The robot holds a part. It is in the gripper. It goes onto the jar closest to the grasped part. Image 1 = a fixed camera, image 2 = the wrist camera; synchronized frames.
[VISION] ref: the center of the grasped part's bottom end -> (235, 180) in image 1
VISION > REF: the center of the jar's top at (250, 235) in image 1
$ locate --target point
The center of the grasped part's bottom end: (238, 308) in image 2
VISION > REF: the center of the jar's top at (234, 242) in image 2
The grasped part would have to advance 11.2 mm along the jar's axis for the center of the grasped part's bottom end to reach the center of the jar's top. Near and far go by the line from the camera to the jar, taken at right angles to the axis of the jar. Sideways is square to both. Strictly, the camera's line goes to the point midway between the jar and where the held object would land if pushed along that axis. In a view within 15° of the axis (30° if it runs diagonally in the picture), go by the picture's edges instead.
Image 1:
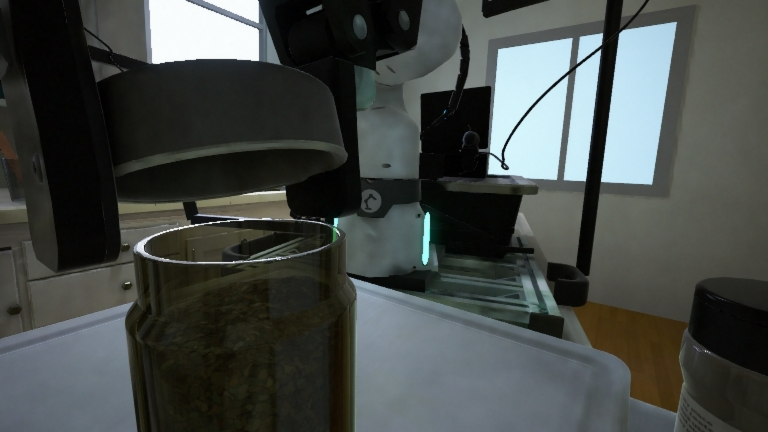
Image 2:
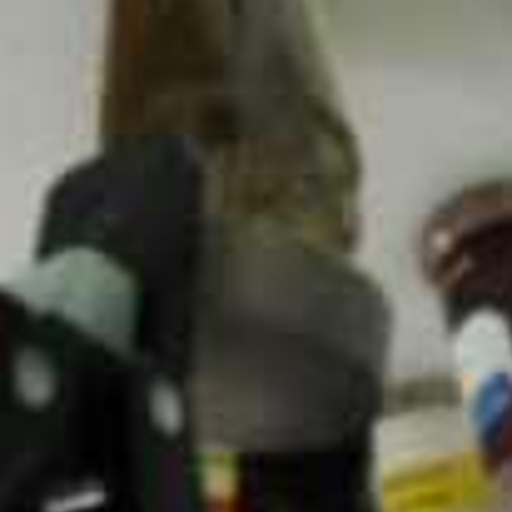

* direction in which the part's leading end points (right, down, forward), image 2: [0.23, -0.74, 0.63]
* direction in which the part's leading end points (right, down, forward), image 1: [0.21, 0.98, 0.00]
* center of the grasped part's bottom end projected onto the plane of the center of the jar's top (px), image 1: (238, 235)
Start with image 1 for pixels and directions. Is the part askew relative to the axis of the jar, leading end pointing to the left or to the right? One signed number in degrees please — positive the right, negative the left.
8
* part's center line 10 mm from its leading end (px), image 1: (224, 130)
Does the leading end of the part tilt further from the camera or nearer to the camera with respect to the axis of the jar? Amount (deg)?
nearer, 14°
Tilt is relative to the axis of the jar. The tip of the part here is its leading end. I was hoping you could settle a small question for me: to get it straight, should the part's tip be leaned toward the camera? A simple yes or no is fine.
No
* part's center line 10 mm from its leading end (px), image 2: (226, 369)
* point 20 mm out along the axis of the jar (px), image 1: (245, 135)
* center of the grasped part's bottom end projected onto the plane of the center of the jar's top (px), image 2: (234, 252)
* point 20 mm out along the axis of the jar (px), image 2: (243, 348)
